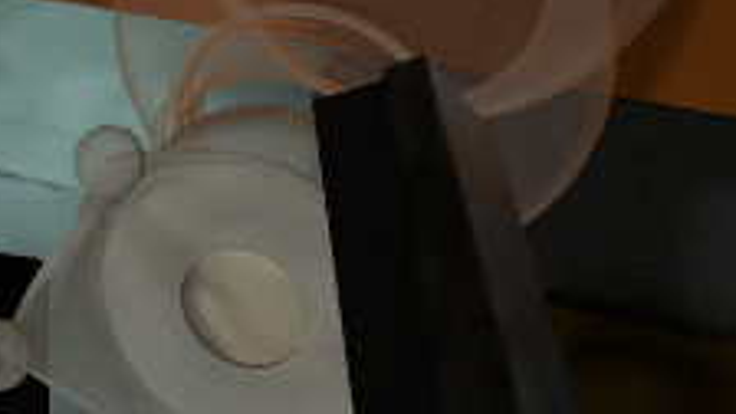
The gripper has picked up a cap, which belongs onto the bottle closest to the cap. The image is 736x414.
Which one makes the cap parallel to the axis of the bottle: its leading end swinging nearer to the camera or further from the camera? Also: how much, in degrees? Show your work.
If it were straight, the cap would be seen about 44° from end-on
It's seen about 30° from end-on
Its back end leans 44 - 30 = 14° nearer to the camera, so its leading end points further from the camera
So: Nearer, 14°
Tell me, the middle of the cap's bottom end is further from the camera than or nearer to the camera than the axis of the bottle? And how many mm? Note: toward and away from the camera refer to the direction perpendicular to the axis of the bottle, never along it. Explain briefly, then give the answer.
Leading end at (279, 251), bottle at (281, 190)
Gap along the axis ≈ 8.1 mm
Pushed straight on, it lands at (297, 211)
Its miss has a component of 11.5 px further from the camera
Scale that way ≈ 5.86 px/mm
Offset = 11.5 / 5.86 = 2.0 mm
So: Further, 2.0 mm
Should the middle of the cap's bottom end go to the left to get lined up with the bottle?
Yes
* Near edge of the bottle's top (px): (329, 85)
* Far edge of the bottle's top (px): (239, 284)
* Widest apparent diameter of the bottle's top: 286 px
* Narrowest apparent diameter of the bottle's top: 216 px
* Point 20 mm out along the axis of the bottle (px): (231, 295)
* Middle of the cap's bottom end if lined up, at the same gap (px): (262, 230)
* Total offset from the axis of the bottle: 3.5 mm
